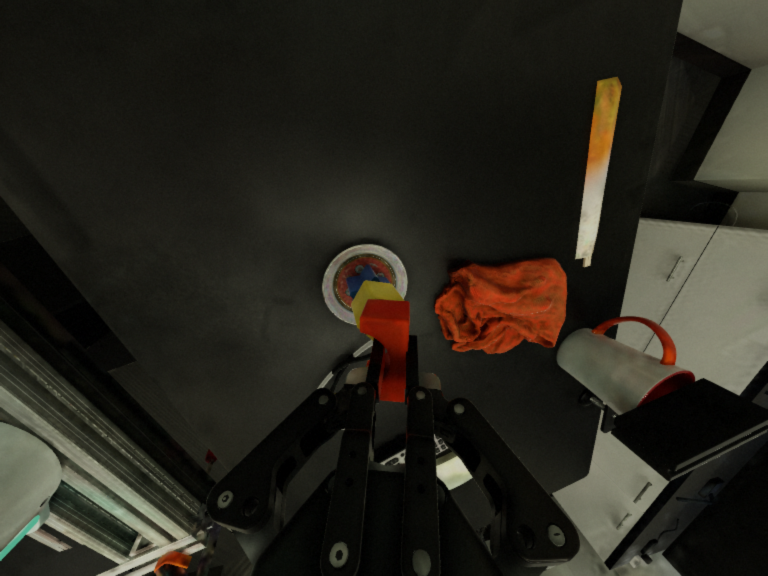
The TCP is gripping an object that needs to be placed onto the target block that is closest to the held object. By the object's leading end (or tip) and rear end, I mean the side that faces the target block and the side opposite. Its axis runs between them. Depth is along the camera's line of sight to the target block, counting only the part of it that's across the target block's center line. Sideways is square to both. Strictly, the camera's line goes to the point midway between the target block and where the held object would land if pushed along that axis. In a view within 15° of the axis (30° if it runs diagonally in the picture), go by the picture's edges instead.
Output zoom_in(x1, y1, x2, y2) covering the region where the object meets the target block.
zoom_in(310, 290, 430, 410)
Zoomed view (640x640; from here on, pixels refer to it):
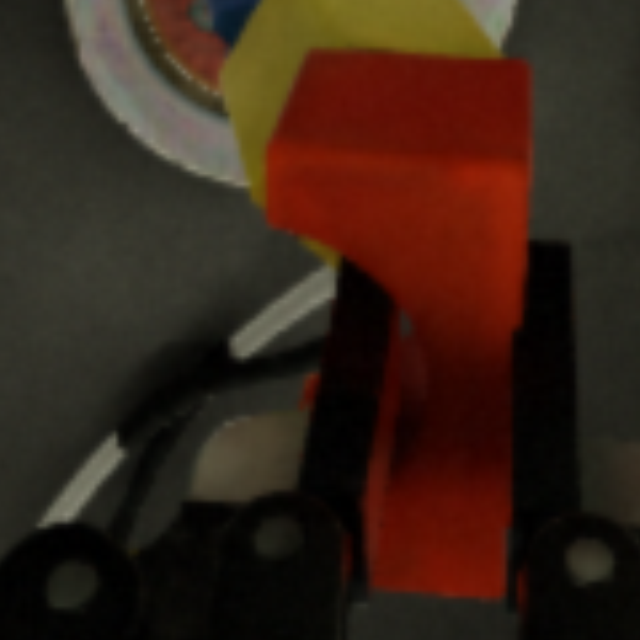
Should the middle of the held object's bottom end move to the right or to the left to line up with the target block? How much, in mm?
right, 3.6 mm
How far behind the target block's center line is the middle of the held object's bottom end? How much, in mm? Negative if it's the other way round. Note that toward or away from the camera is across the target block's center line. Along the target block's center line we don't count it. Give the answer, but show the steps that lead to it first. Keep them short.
Leading end at [412, 255], target block at [398, 167]
Gap along the axis ≈ 8.9 mm
Pushed straight on, it lands at [396, 221]
Its miss has a component of 47.4 px away from the viewer
Scale that way ≈ 5.97 px/mm
Offset = 47.4 / 5.97 = 7.9 mm
Answer: 7.9
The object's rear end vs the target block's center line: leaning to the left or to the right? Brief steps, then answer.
Leading end at [412, 255]
20 mm back along its center line: [398, 340]
If it were straight, that would be at [454, 342]
The difference has a component of 48.5 px to the left
At about 8.19 px/mm, that's 48.5 / 8.19 = 5.9 mm
Its rear end leans asin(5.9 / 20) = 17° that way, so its leading end points to the right
Answer: left
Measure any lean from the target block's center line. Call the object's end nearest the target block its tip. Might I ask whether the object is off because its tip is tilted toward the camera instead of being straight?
No
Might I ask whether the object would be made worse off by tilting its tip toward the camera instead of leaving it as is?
No
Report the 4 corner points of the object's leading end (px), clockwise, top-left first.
[305, 44], [531, 56], [509, 445], [307, 430]
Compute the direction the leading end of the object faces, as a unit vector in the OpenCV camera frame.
[0.10, -0.34, 0.94]
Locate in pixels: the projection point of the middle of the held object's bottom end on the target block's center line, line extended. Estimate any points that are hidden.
[414, 199]
